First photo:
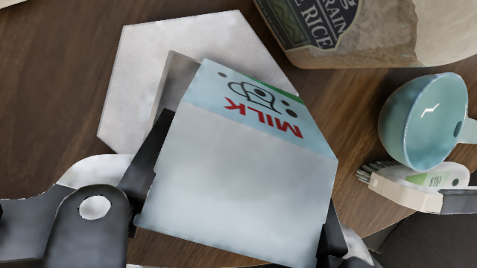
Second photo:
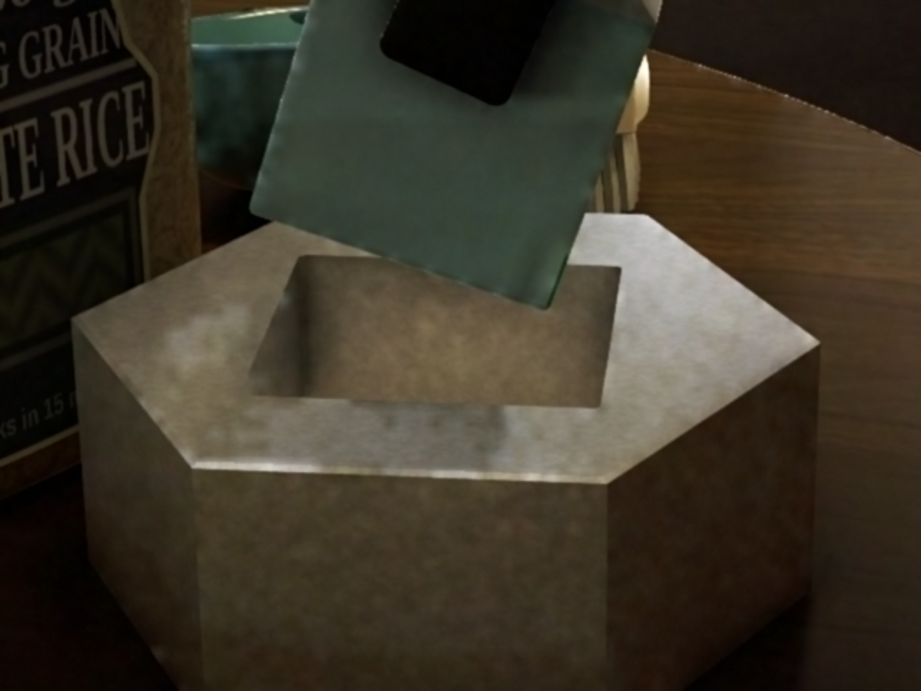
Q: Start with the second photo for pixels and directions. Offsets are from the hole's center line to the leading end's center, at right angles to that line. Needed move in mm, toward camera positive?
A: 16 mm
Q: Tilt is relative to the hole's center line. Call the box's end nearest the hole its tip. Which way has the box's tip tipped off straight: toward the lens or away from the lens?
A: Away from the lens, by 8°.
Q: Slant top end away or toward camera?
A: away
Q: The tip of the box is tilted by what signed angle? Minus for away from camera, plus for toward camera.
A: -8°
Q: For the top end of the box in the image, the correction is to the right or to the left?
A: left
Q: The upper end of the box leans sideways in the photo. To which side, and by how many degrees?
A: Right, 18°
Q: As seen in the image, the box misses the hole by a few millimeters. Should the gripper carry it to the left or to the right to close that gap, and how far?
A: To the right, 3 mm
